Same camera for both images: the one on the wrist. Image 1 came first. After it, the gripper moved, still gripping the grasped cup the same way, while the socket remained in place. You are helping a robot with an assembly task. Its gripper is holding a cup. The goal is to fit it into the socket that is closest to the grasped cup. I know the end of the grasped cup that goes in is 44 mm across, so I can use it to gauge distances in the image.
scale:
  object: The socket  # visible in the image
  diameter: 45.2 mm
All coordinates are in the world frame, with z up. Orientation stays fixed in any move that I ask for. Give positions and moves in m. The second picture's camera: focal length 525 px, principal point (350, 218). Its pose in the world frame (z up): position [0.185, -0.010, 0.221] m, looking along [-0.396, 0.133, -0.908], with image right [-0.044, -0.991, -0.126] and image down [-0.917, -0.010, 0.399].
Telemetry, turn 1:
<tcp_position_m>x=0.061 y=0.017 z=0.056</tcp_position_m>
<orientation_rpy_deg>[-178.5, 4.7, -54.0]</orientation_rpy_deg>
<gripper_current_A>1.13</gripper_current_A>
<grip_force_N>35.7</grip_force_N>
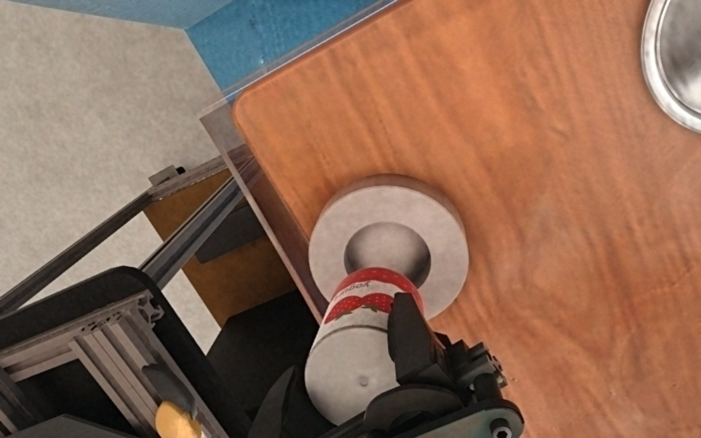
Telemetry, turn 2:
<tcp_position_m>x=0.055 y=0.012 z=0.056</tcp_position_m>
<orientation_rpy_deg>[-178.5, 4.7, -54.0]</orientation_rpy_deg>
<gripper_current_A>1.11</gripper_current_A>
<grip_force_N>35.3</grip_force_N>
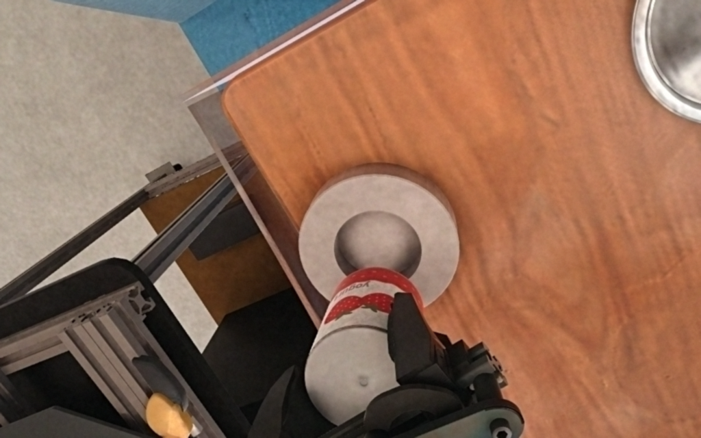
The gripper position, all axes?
x=0.055 y=0.012 z=0.056
